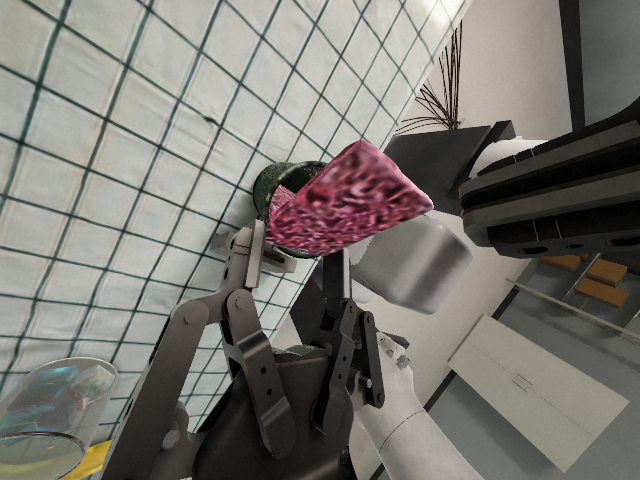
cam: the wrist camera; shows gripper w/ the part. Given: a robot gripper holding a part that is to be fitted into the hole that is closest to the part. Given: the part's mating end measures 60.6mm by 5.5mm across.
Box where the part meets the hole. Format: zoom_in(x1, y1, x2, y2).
zoom_in(60, 70, 410, 420)
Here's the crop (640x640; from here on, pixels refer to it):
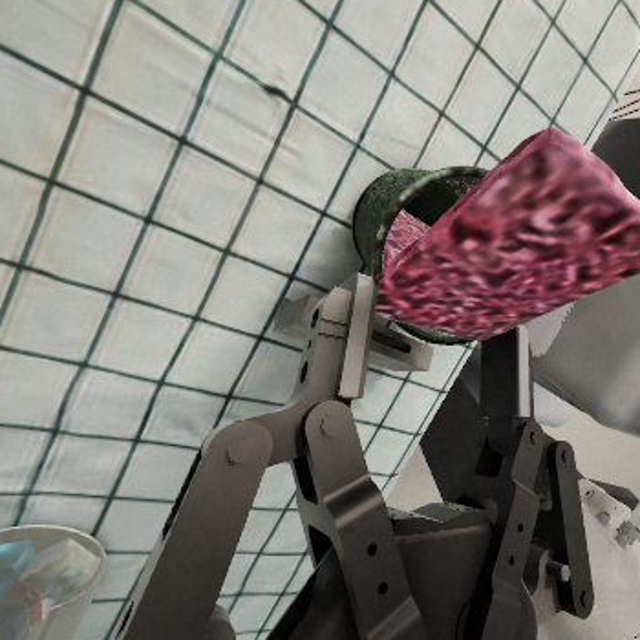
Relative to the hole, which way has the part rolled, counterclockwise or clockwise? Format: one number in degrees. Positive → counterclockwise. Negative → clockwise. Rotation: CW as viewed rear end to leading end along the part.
7
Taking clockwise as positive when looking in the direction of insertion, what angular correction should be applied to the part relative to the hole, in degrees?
7°
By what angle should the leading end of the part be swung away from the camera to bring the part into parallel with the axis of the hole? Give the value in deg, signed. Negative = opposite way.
-2
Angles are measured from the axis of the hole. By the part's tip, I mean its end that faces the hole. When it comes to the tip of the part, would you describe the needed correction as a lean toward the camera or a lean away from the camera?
Toward
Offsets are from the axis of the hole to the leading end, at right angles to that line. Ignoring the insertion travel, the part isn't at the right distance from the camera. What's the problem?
It's too close to the camera.
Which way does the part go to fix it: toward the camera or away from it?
Away from the camera, 25 mm.
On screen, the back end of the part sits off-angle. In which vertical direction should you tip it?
Down
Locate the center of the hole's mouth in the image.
(371, 334)
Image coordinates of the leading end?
(423, 323)
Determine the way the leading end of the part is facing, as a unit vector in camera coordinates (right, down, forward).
[-0.63, 0.34, 0.70]
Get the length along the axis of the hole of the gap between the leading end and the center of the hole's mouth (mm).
86
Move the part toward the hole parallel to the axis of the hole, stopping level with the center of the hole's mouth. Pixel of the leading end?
(331, 338)
